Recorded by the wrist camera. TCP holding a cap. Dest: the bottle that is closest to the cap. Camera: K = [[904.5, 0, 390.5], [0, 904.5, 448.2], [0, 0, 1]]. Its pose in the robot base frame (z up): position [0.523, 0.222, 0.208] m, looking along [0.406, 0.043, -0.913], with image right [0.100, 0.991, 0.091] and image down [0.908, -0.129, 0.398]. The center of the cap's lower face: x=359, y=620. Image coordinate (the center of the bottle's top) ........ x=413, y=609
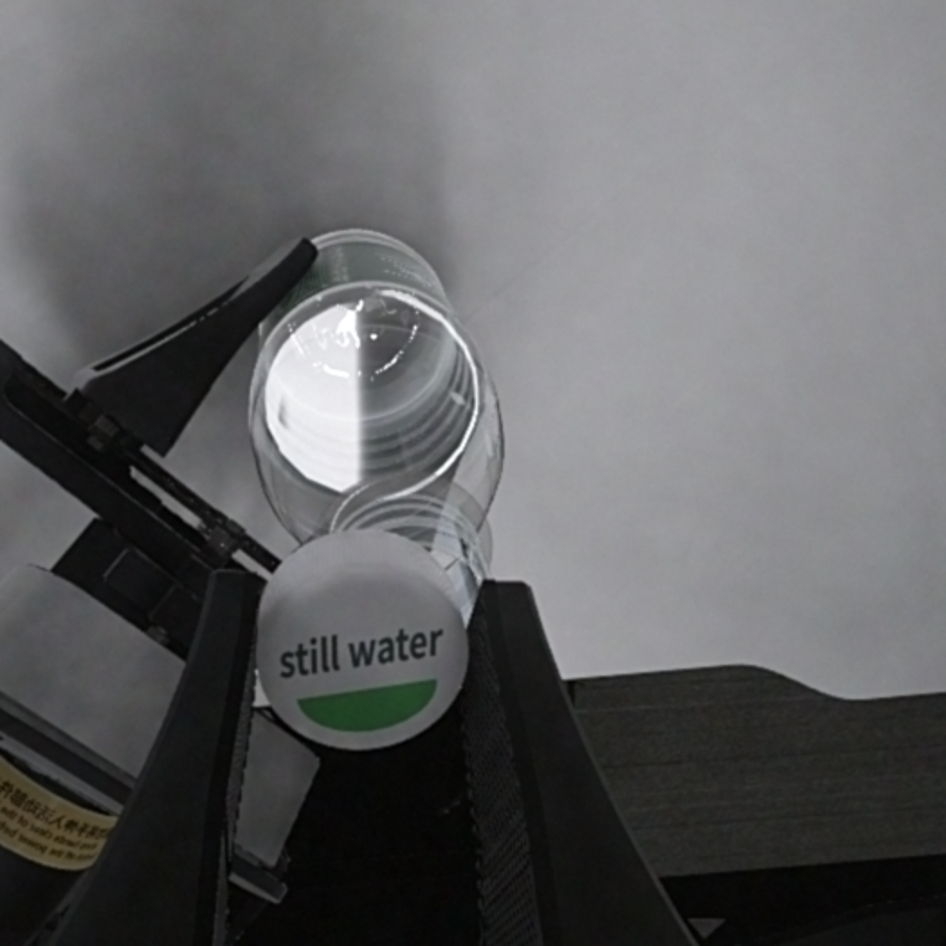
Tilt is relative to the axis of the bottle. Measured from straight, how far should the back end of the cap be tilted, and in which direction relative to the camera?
5°, away from the camera
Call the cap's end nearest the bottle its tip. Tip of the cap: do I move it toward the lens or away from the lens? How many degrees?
Toward the lens, 5°
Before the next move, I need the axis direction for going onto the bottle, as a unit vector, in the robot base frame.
[0.00, 0.00, -1.00]
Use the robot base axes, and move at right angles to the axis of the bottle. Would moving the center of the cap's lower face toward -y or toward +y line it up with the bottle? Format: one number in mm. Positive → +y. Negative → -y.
9
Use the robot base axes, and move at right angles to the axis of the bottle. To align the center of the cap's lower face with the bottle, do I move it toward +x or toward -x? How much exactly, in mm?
1 mm +x
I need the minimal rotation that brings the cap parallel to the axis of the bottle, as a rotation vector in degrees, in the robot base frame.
[0, 5, 0]
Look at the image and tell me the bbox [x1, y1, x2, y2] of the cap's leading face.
[258, 528, 458, 706]
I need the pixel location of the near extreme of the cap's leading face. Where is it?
x=344, y=529
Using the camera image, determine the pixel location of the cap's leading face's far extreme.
x=373, y=705
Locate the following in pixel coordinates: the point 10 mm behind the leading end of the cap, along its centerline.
x=362, y=655
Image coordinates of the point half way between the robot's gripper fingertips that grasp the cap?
x=364, y=614
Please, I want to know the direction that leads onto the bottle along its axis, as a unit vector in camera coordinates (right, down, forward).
[-0.09, -0.40, 0.91]
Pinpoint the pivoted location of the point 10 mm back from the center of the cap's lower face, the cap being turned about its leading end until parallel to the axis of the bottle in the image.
x=363, y=659
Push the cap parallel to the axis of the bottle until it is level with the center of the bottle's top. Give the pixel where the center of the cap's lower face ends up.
x=359, y=613
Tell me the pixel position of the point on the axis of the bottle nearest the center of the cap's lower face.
x=414, y=616
